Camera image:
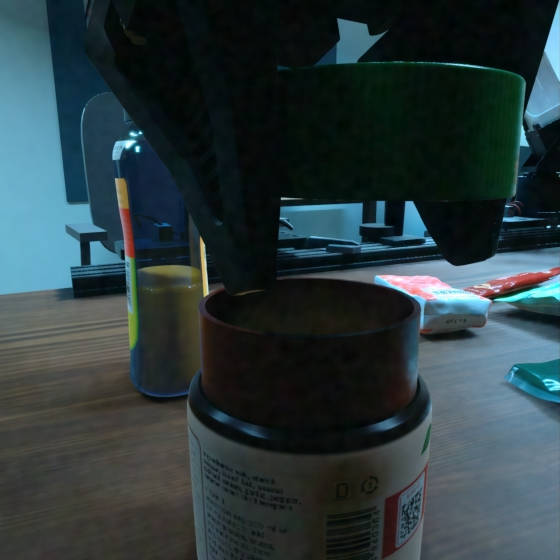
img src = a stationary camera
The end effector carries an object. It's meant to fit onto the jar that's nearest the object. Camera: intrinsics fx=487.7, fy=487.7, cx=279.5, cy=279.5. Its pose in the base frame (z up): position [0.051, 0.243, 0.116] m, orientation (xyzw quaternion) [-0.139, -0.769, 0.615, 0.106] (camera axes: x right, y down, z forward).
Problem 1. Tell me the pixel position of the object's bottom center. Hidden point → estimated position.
[366, 191]

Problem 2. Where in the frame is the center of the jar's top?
[308, 300]

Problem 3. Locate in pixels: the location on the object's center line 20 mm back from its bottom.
[369, 107]

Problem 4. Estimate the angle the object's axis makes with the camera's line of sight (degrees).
87°

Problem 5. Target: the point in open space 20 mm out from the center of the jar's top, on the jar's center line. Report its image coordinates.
[308, 227]

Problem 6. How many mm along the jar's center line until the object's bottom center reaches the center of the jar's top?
29 mm

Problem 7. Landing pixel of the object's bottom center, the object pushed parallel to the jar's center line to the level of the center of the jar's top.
[362, 304]

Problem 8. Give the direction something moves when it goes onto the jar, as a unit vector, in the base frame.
[0.00, 0.00, -1.00]

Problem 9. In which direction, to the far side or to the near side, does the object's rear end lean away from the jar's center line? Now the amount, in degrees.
0°

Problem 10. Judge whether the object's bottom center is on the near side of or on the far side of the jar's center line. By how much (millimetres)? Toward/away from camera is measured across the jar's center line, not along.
near side, 2 mm

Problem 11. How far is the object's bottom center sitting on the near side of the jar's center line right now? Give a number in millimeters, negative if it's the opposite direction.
2

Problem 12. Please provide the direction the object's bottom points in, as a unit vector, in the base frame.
[0.01, -0.01, -1.00]
